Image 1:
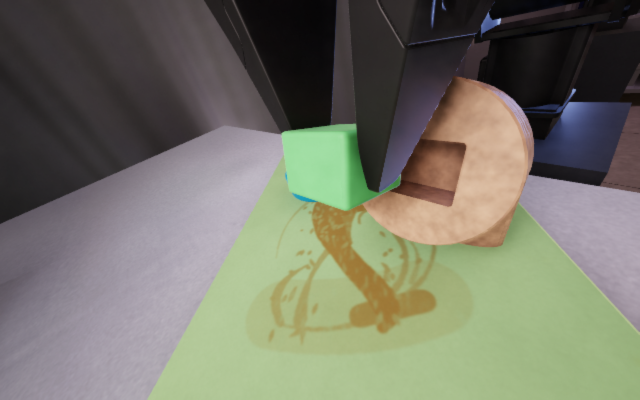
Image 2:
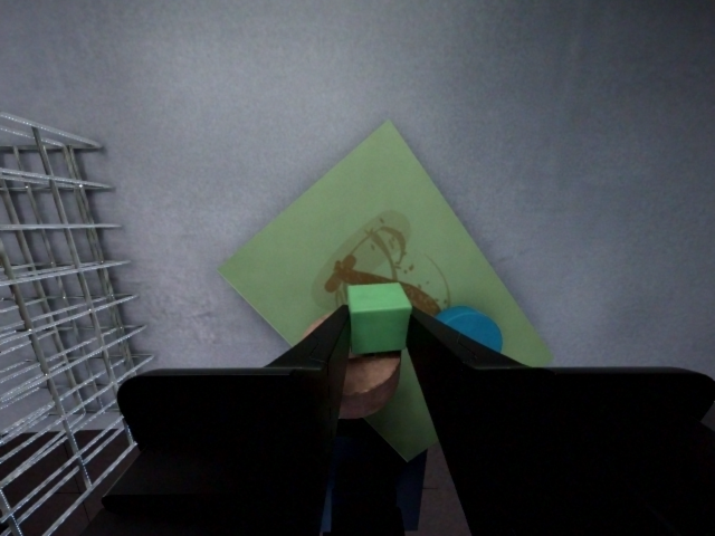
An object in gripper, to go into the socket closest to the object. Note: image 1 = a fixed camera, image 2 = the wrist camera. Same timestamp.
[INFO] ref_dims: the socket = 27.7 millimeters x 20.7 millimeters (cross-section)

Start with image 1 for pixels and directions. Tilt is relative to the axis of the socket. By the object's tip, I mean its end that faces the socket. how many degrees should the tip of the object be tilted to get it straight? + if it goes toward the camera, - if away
-3°
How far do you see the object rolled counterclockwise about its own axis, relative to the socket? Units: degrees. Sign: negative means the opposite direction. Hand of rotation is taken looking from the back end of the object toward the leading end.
4
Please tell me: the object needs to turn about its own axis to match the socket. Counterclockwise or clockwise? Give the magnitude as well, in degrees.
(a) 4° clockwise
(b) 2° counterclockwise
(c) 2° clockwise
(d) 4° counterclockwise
a
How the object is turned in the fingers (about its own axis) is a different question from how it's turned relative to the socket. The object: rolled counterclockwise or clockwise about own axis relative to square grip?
counterclockwise
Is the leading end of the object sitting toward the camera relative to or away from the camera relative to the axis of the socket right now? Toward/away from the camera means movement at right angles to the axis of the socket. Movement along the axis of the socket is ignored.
away
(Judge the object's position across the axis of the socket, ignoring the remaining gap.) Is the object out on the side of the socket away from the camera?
Yes
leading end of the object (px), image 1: (368, 152)
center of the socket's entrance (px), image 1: (414, 169)
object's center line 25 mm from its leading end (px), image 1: (315, 167)
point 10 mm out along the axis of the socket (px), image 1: (401, 175)
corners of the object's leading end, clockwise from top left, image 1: (339, 124), (405, 121), (401, 186), (341, 174)
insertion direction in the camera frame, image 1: [0.70, -0.29, 0.65]
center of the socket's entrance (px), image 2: (349, 342)
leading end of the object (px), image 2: (375, 337)
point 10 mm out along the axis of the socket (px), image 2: (348, 329)
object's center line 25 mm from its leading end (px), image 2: (377, 298)
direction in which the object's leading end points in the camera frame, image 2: [0.00, 0.88, 0.48]
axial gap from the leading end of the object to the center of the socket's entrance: 8.3 mm
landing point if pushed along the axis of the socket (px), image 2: (375, 348)
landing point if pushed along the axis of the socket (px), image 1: (380, 149)
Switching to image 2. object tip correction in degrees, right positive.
3
